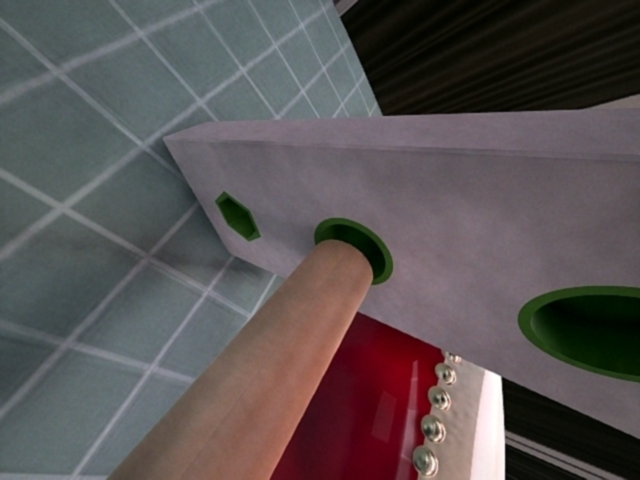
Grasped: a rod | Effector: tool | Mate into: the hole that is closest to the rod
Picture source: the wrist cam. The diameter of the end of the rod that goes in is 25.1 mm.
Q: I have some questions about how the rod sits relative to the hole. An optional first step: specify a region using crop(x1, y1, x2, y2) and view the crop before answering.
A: crop(140, 110, 480, 450)
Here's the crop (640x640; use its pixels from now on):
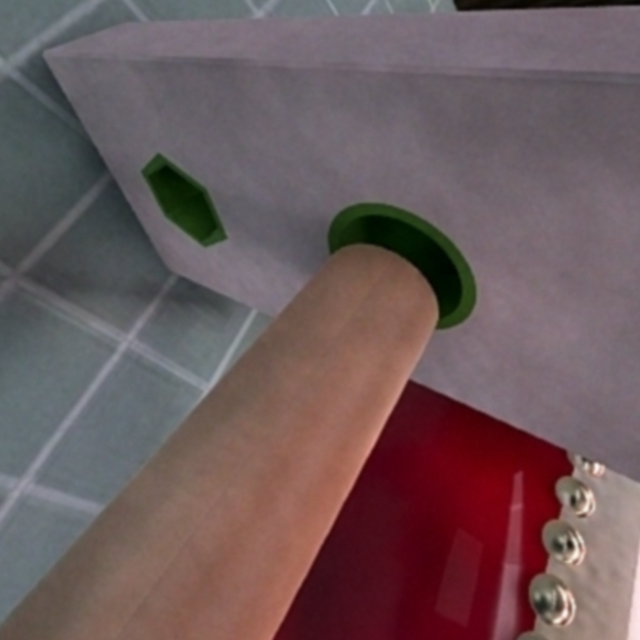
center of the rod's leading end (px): (385, 285)
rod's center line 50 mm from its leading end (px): (212, 534)
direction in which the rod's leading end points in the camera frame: [0.53, -0.60, 0.60]
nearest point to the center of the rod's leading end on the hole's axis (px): (392, 276)
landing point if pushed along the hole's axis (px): (389, 280)

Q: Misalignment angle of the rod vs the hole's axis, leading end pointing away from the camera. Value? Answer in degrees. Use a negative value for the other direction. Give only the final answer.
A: +1

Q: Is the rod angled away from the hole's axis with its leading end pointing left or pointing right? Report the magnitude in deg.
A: 0°

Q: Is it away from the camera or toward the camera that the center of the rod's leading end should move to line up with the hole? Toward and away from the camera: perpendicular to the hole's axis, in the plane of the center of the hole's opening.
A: toward

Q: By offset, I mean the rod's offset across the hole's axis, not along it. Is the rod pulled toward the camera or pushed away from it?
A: pushed
